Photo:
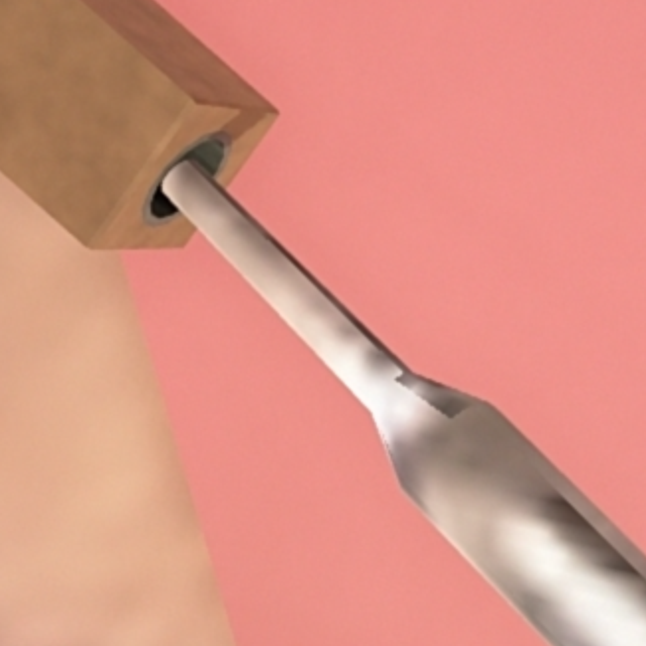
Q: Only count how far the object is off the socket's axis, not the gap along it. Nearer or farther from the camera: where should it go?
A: farther

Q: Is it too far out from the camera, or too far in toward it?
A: Too far in toward the camera, 2.6 mm.

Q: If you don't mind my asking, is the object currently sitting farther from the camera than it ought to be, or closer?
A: closer

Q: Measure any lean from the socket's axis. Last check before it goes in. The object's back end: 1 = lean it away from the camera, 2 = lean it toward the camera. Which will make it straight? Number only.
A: 1

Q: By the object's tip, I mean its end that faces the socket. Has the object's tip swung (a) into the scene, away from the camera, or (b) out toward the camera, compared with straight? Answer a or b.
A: a

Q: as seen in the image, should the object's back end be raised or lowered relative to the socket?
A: it should be raised.

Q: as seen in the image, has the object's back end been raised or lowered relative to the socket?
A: it's been lowered.

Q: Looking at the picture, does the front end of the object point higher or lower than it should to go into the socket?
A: higher
